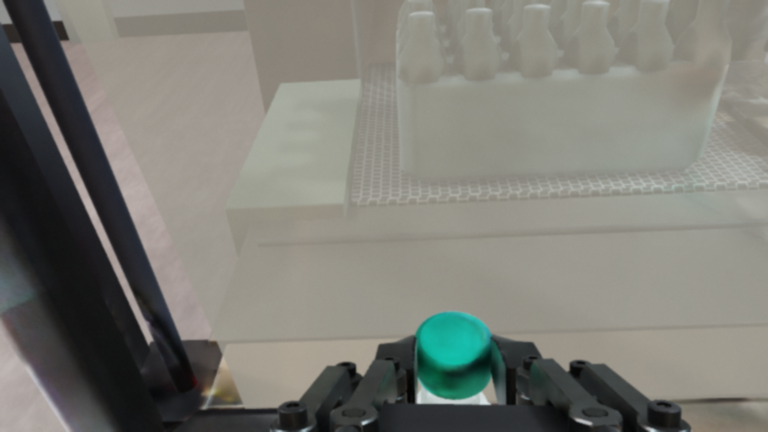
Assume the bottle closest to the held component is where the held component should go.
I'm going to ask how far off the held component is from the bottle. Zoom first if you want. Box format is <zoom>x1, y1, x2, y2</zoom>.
<zoom>390, 312, 510, 432</zoom>
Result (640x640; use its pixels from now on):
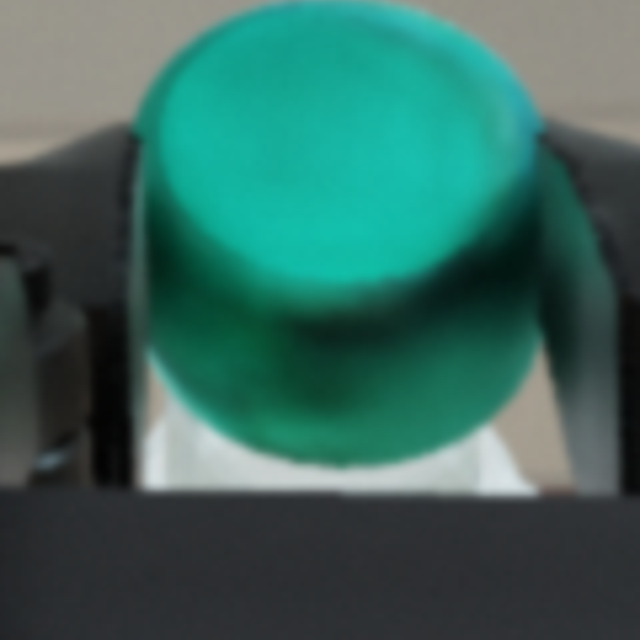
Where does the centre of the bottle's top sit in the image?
(325, 380)
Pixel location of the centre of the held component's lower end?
(337, 296)
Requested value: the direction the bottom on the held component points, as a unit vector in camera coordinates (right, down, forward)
[0.07, 0.80, 0.59]
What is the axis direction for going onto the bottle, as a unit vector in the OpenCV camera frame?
[0.06, 0.82, 0.56]
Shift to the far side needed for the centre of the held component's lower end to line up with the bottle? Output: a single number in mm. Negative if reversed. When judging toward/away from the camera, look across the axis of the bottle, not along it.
-0.3
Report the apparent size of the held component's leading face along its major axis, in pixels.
413
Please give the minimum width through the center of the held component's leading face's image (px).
330
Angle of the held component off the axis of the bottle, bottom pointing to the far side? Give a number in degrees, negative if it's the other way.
2
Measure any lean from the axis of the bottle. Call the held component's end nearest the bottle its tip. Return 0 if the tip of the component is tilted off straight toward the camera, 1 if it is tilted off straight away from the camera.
1
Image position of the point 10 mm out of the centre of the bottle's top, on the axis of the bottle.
(325, 292)
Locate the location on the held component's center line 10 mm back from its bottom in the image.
(337, 208)
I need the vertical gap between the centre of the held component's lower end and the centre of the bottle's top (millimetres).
9.3
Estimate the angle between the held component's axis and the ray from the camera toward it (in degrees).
39
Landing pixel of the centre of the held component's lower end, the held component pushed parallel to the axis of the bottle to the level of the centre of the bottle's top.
(336, 378)
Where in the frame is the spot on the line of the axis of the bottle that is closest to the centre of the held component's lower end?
(325, 299)
